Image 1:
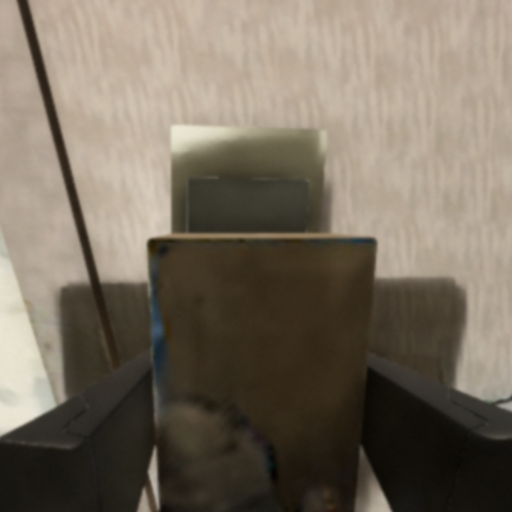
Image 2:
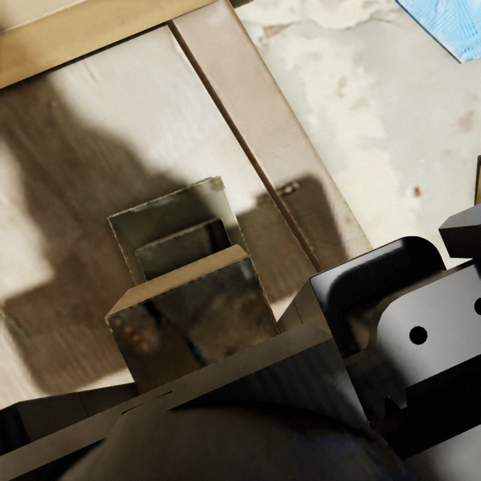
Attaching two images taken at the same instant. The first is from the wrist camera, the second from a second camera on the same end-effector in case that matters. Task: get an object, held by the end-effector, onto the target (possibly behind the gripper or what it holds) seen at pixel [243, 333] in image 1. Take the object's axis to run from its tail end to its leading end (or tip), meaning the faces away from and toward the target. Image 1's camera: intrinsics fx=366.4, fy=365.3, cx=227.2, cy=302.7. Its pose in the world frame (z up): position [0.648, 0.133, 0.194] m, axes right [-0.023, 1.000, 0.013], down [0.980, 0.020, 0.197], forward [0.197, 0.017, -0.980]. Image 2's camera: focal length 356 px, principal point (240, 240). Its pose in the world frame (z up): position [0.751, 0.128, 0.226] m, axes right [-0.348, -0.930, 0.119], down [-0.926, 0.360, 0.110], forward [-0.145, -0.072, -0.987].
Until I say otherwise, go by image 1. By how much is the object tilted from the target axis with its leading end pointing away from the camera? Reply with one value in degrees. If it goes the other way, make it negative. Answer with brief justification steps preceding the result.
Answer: If it were straight, the object would be seen about 19° from end-on
It's seen about 20° from end-on
Its tail end leans 20 - 19 = 1° away from the camera, so its leading end points toward the camera
Final answer: -1
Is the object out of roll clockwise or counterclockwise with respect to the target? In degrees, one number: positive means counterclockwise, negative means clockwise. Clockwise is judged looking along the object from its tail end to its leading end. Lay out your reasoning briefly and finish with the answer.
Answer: Across its leading end, its midline runs from (173, 351) to (323, 350)
Matched to the target, that would run from (173, 350) to (323, 352)
So it's rolled about 1° counterclockwise
Final answer: 1
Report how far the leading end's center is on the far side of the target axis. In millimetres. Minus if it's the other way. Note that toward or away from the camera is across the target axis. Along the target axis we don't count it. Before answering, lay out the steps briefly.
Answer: Image 1: leading end at (248, 351), target at (243, 333)
Image 2: leading end at (218, 347), target at (221, 342)
Let g be the gap along the axis, d the offset away from image 1's camera, and s the offset to the right in image 1
s ≈ 0.4 mm
In image 1 it looks 6.1 mm out along the axis: 0.28 g + 0.96 d - 0.01 s = 6.1
In image 2 it looks 2.0 mm out along the axis: 0.38 g - 0.84 d + 0.38 s = 2.0
Solving: g = 11.5 mm, d = 3.0 mm
Final answer: 3.0
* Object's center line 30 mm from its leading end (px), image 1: (257, 390)
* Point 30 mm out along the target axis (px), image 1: (249, 362)
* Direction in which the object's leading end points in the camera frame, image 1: [-0.02, -0.21, 0.98]
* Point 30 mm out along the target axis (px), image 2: (226, 372)
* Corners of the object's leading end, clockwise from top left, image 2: (126, 289), (238, 243), (302, 400), (199, 447)
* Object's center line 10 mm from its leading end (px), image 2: (219, 357)
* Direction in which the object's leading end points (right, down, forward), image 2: [-0.11, -0.10, 0.99]
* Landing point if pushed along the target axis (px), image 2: (217, 337)
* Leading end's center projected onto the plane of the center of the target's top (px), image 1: (246, 341)
